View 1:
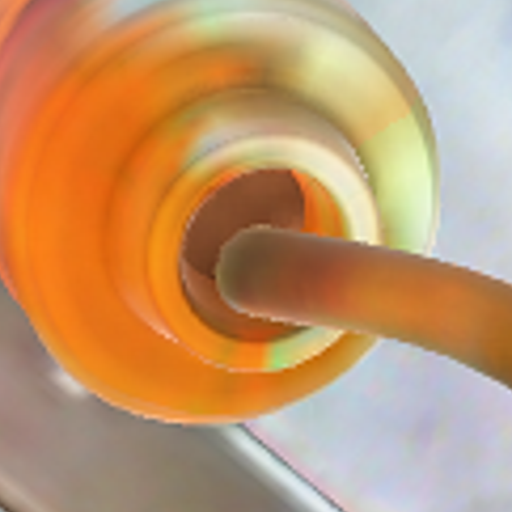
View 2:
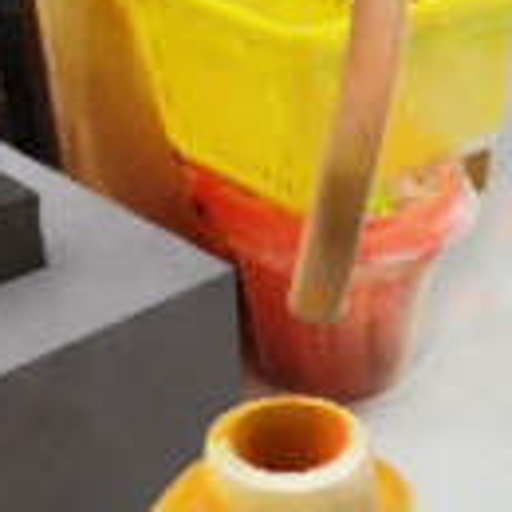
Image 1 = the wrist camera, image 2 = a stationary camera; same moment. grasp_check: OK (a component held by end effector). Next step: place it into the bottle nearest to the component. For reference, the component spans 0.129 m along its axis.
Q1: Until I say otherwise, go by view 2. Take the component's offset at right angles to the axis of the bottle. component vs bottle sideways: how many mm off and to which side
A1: 3.5 mm, right

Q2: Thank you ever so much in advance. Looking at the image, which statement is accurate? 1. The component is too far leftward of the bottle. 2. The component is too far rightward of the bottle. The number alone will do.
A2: 2

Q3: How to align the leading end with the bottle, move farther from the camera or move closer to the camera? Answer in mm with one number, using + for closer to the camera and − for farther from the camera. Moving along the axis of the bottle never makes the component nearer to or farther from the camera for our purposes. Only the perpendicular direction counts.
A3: 3.9

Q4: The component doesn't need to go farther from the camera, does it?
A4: No, it doesn't.

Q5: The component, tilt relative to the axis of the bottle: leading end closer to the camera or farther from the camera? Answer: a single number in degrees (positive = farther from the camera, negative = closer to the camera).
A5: 10

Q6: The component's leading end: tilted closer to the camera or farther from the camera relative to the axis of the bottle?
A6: Farther

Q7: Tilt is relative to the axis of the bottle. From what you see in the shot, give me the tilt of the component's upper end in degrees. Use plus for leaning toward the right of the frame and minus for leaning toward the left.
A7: 4°

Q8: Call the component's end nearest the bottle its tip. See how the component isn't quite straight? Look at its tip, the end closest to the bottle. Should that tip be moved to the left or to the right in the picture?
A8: Right
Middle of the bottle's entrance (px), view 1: [267, 253]
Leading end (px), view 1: [254, 268]
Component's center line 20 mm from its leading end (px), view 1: [351, 309]
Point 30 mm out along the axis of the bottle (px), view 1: [339, 348]
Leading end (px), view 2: [316, 310]
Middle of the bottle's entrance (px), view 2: [289, 437]
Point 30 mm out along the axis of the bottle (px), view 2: [285, 238]
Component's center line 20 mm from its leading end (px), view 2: [329, 182]
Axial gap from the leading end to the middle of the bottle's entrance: 17.5 mm
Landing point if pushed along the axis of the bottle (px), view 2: [316, 418]
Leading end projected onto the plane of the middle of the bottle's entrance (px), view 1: [219, 219]
